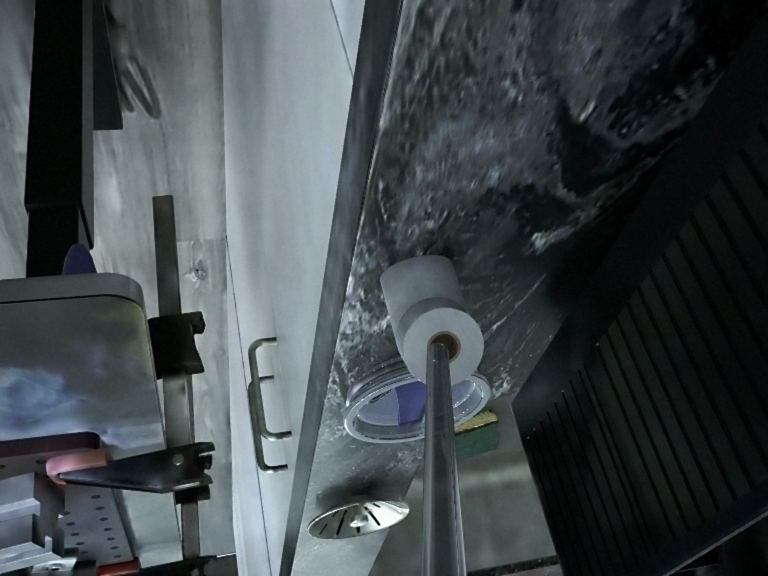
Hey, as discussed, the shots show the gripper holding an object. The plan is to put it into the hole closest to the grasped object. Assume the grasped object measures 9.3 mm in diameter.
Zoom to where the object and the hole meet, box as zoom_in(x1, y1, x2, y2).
zoom_in(360, 290, 460, 390)
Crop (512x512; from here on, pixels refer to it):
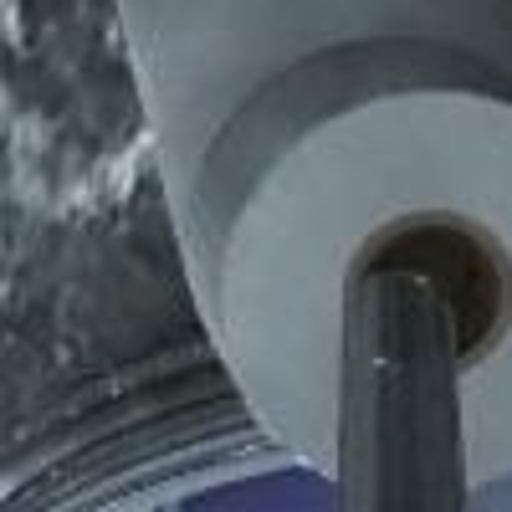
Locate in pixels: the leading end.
(397, 323)
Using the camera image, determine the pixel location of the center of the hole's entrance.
(429, 295)
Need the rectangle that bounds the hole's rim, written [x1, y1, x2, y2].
[357, 225, 501, 365]
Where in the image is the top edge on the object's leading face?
(397, 269)
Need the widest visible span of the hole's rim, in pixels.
147
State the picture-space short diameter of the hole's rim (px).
137
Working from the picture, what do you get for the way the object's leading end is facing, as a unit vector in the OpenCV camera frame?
[0.06, -0.18, 0.98]
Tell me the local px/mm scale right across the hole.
11.6
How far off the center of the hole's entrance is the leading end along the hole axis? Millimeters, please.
6.9 mm
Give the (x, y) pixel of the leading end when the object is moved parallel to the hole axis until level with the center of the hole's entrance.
(380, 299)
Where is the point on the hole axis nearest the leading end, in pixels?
(446, 319)
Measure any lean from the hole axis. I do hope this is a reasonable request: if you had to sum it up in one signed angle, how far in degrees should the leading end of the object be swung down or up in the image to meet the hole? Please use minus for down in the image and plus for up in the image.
+2°
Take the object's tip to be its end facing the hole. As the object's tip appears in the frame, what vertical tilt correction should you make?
Tip tilted up
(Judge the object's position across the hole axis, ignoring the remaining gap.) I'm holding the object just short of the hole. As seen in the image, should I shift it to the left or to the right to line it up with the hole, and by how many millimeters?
To the right, 4.2 mm
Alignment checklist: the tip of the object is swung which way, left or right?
right
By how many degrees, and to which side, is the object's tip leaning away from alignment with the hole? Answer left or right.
11 degrees, right
